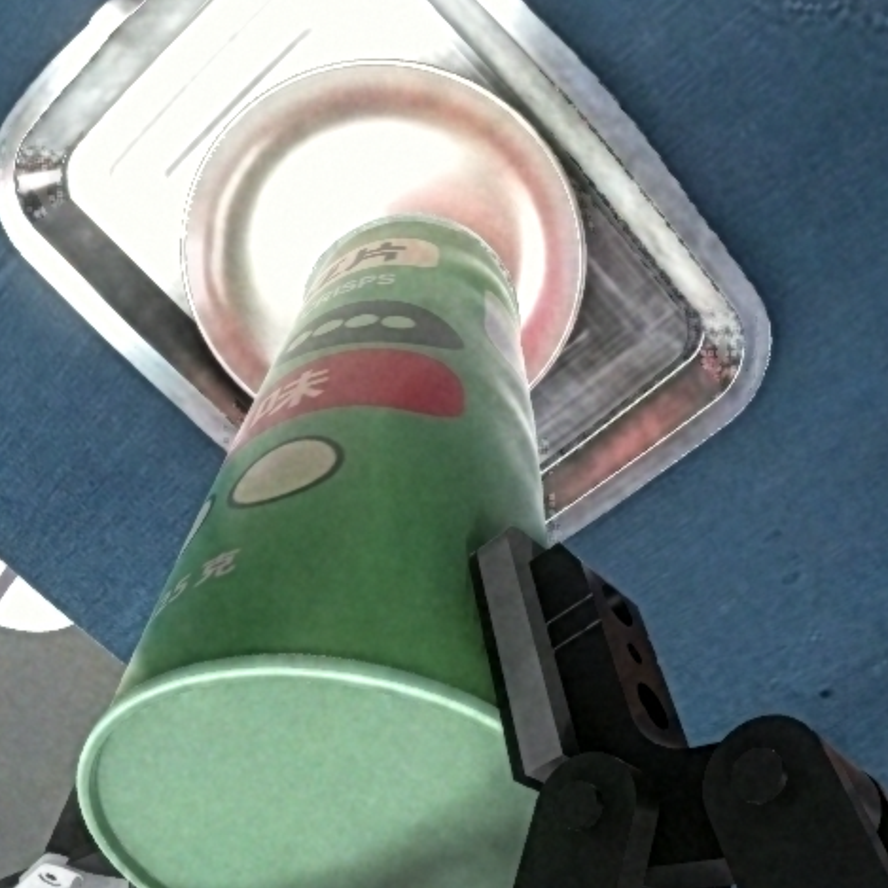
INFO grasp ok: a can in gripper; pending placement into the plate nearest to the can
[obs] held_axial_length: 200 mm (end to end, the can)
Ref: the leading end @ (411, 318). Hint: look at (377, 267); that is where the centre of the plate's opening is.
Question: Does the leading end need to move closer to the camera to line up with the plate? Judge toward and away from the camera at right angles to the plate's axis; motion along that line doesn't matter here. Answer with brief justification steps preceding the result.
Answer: Leading end at (411, 318), plate at (377, 267)
Gap along the axis ≈ 11.5 mm
Pushed straight in, it lands at (414, 305)
Its miss has a component of 27.4 px farther from the camera
Scale that way ≈ 2.78 px/mm
Offset = 27.4 / 2.78 = 9.9 mm
=> Yes
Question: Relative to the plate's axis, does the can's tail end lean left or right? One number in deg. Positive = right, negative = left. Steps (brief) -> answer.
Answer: Leading end at (411, 318)
50 mm back along its center line: (400, 381)
If it were straight, that would be at (397, 383)
The difference has a component of 2.8 px right
At about 3.63 px/mm, that's 2.8 / 3.63 = 0.8 mm
Its tail end leans asin(0.8 / 50) = 1° that way, so its leading end points left
=> 1
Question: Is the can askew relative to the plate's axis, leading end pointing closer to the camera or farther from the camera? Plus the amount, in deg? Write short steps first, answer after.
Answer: Leading end at (411, 318)
50 mm back along its center line: (400, 381)
If it were straight, that would be at (397, 383)
The difference has a component of 2.8 px closer to the camera
At about 3.26 px/mm, that's 2.8 / 3.26 = 0.9 mm
Its tail end leans asin(0.9 / 50) = 1° that way, so its leading end points farther from the camera
=> Farther, 1 degree
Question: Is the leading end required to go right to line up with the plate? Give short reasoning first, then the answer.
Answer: Leading end at (411, 318), plate at (377, 267)
Gap along the axis ≈ 11.5 mm
Pushed straight in, it lands at (414, 305)
Its miss has a component of 45.5 px right
Scale that way ≈ 2.96 px/mm
Offset = 45.5 / 2.96 = 15.4 mm
=> No
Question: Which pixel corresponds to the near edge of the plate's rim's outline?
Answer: (432, 73)
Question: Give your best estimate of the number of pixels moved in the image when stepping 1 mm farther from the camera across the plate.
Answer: 2.8
